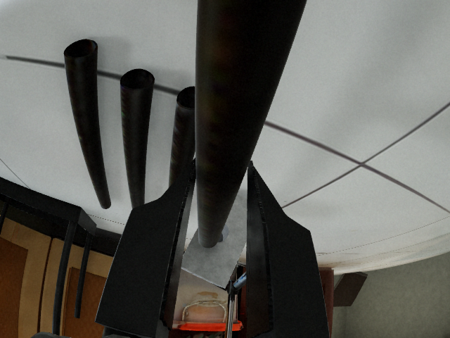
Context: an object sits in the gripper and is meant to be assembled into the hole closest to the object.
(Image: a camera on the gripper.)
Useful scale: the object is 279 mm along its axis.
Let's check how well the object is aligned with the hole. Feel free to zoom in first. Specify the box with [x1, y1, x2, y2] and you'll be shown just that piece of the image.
[160, 180, 260, 280]
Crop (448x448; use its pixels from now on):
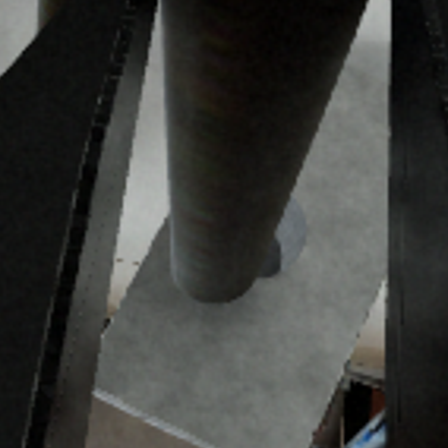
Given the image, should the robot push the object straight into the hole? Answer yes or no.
No. Swing the object's rear end 3° to the right, pivoting on its leading end. Move the object 8 mm to the right and 8 mm toward the top of the picture. Then push it straight in.
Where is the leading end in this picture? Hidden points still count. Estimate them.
[215, 262]
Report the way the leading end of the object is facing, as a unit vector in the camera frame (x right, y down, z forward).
[-0.10, 0.49, 0.87]
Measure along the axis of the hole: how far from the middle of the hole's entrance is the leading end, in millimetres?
Can't tell exactly when looking along the axis: probably 0 to 21 mm. A side view would settle it.
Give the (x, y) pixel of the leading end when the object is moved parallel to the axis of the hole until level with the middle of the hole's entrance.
[213, 265]
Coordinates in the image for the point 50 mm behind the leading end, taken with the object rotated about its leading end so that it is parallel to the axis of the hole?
[244, 210]
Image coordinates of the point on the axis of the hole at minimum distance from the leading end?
[256, 226]
